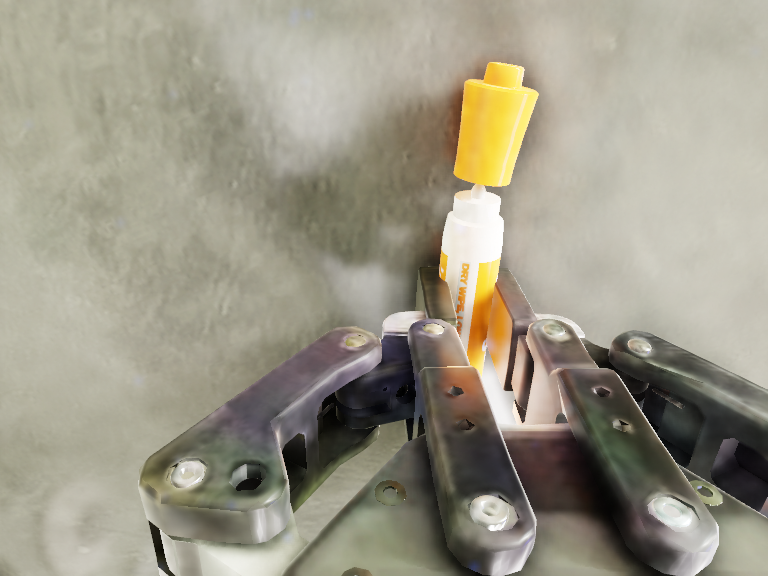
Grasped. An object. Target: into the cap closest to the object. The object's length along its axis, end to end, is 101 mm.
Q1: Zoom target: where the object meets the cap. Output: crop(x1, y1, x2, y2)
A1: crop(350, 120, 550, 320)
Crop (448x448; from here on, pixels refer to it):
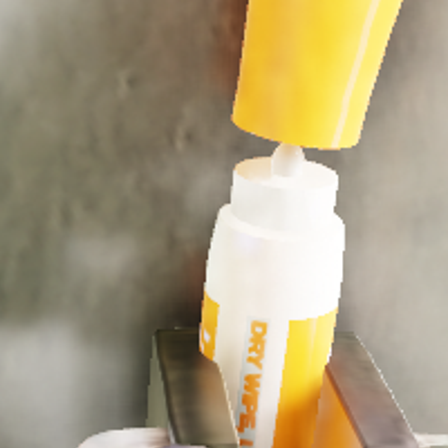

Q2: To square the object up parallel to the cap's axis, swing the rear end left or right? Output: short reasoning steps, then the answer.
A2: Leading end at [290, 142]
30 mm back along its center line: [262, 360]
If it were straight, that would be at [241, 360]
The difference has a component of 19.9 px right
At about 7.57 px/mm, that's 19.9 / 7.57 = 2.6 mm
Its rear end leans asin(2.6 / 30) = 5° that way, so its leading end points left
Answer: left
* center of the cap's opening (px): [294, 129]
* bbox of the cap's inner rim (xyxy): [237, 112, 351, 146]
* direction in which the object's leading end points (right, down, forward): [0.04, -0.88, -0.47]
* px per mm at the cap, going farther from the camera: 2.0
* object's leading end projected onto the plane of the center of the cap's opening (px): [292, 129]
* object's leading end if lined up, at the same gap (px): [291, 141]
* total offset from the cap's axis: 0.4 mm
